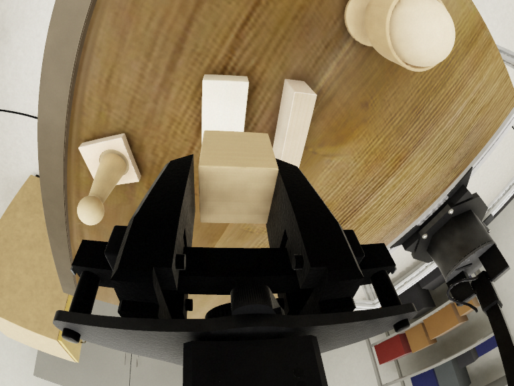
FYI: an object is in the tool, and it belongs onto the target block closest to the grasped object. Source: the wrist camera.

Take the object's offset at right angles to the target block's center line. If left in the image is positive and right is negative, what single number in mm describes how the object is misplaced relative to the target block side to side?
-5.6 mm
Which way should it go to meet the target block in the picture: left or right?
Left
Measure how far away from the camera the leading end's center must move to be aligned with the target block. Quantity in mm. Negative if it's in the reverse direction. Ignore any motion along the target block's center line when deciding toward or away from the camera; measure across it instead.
11.3
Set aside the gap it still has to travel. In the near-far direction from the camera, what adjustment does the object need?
Move it farther from the camera.
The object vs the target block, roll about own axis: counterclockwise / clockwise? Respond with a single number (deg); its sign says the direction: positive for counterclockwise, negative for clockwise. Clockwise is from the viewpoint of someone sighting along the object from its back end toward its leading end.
0
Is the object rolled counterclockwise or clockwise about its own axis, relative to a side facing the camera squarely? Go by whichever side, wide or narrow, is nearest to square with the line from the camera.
Clockwise
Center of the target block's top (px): (223, 122)
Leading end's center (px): (234, 158)
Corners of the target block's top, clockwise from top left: (202, 79), (249, 81), (241, 158), (201, 157)
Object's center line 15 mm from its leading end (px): (235, 177)
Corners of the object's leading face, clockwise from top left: (204, 129), (268, 132), (260, 182), (203, 181)
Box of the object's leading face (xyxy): [203, 129, 268, 182]
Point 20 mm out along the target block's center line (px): (223, 136)
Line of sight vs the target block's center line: 26 degrees
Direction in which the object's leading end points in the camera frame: [-0.10, -0.65, 0.75]
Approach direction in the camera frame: [-0.11, -0.66, 0.74]
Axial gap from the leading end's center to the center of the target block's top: 62.2 mm
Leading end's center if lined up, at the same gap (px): (222, 177)
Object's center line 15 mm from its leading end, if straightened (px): (235, 178)
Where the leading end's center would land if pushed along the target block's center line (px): (231, 106)
